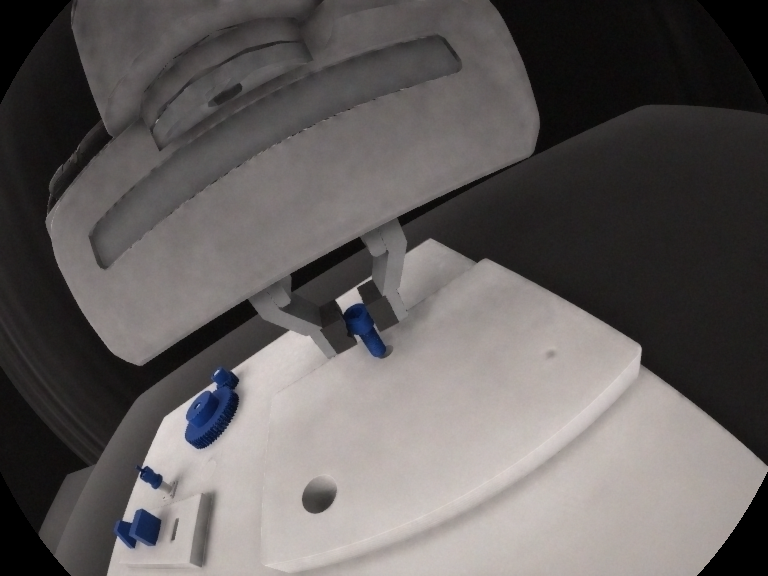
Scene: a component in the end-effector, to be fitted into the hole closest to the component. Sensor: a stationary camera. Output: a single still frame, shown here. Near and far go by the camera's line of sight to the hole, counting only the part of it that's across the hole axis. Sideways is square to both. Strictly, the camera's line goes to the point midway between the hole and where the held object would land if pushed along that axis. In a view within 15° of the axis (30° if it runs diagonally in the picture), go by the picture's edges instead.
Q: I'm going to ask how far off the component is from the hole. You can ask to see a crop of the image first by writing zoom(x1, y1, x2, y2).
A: zoom(320, 270, 420, 370)
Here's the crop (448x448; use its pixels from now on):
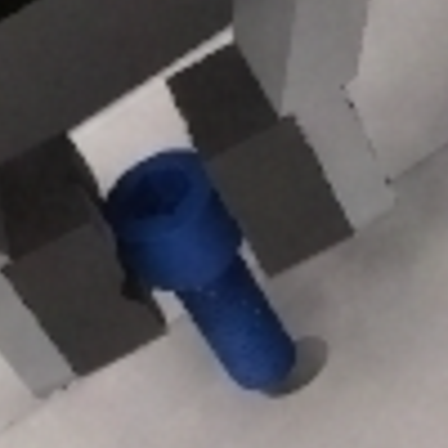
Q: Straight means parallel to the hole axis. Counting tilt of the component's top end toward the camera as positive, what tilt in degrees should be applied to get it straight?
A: -13°
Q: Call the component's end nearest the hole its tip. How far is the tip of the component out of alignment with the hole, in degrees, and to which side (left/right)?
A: 4 degrees, left
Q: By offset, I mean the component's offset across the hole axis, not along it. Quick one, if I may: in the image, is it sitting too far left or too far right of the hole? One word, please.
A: left
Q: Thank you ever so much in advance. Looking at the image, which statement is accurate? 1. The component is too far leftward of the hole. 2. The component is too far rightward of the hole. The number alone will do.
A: 1
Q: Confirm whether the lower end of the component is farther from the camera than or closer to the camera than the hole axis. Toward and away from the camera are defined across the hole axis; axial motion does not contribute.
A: Farther
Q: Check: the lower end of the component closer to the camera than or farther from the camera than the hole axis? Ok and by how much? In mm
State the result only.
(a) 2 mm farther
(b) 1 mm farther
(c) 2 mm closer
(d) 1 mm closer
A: a
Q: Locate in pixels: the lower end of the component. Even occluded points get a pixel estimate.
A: (263, 362)
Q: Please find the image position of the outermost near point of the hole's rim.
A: (306, 383)
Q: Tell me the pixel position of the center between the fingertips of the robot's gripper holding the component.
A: (212, 283)
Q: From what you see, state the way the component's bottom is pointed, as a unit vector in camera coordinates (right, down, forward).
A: [0.35, 0.72, 0.59]
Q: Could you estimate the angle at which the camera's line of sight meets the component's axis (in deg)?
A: 44 degrees
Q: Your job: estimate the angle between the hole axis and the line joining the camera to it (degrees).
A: 56 degrees
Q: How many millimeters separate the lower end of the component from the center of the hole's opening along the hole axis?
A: 1 mm
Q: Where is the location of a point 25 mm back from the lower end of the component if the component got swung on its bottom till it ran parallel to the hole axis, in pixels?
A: (136, 197)
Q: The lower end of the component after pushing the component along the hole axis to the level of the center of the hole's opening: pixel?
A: (269, 370)
